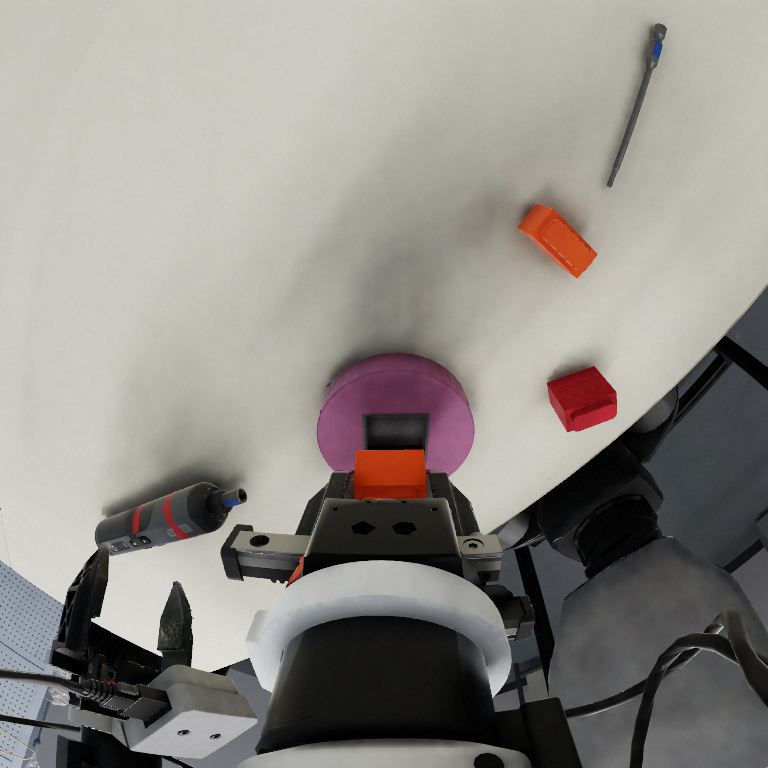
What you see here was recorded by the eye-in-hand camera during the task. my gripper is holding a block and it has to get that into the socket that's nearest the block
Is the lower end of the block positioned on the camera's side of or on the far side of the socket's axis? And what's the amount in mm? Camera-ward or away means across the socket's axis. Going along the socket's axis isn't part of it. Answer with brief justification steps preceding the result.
Leading end at (390, 470), socket at (395, 439)
Gap along the axis ≈ 24.1 mm
Pushed straight in, it lands at (389, 439)
Its miss has a component of 0.7 px towards the camera
Scale that way ≈ 1.45 px/mm
Offset = 0.7 / 1.45 = 0.5 mm
=> camera's side, 0.5 mm

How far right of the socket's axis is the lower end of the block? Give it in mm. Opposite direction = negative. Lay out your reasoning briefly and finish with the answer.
Leading end at (390, 470), socket at (395, 439)
Gap along the axis ≈ 24.1 mm
Pushed straight in, it lands at (389, 439)
Its miss has a component of 6.1 px left
Scale that way ≈ 1.87 px/mm
Offset = 6.1 / 1.87 = 3.3 mm
=> -3.3

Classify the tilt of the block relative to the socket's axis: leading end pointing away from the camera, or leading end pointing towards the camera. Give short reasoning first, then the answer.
If it were straight, the block would be seen about 44° from end-on
It's seen about 53° from end-on
Its tail end leans 53 - 44 = 9° away from the camera, so its leading end points towards the camera
=> towards

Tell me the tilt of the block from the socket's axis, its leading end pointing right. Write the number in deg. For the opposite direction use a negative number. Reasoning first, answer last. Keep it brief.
Leading end at (390, 470)
10 mm back along its center line: (390, 487)
If it were straight, that would be at (390, 485)
The difference has a component of 0.1 px left
At about 2.14 px/mm, that's 0.1 / 2.14 = 0.0 mm
Its tail end leans asin(0.0 / 10) = 0° that way
=> 0

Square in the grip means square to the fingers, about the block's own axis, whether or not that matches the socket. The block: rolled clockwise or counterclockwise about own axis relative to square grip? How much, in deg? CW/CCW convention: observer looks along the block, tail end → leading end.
clockwise, 1 degree

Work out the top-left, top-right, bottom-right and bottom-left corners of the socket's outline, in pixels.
(364, 415), (427, 415), (424, 461), (367, 462)

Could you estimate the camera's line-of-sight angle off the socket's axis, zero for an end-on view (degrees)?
39 degrees

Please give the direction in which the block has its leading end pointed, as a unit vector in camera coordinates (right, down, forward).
[0.01, -0.64, 0.77]
